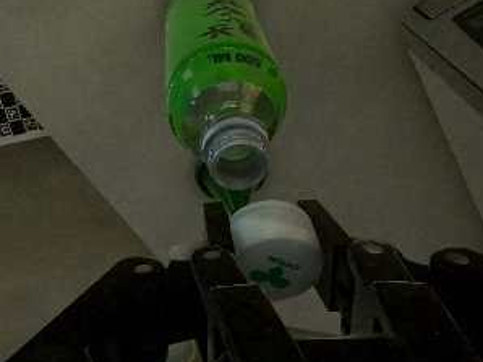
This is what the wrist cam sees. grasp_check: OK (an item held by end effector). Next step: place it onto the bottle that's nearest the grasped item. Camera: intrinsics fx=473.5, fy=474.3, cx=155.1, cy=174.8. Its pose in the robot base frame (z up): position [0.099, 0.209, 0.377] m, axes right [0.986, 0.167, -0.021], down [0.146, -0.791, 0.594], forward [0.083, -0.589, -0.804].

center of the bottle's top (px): [239, 168]
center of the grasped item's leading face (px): [266, 233]
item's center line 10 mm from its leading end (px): [271, 254]
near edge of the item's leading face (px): [259, 199]
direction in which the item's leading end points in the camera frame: [0.02, -0.59, 0.81]
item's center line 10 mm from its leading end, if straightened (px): [271, 254]
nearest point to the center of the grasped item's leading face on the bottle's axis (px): [258, 258]
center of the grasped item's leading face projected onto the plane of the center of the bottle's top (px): [245, 145]
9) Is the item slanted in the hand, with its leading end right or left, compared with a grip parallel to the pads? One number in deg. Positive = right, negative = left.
0
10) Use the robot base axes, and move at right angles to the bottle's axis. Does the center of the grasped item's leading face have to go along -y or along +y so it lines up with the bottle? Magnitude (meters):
0.0120 m -y
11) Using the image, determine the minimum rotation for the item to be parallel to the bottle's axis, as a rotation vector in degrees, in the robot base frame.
[0, 0, 0]
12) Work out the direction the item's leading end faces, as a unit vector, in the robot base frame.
[0.00, 0.00, -1.00]
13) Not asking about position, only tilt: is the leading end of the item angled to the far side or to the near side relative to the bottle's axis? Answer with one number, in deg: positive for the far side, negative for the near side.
0
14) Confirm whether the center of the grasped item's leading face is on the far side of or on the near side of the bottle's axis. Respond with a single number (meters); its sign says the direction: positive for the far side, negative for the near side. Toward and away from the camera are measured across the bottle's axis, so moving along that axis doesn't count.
-0.0112
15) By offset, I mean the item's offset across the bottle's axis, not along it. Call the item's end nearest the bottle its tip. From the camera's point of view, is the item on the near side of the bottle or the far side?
The near side.
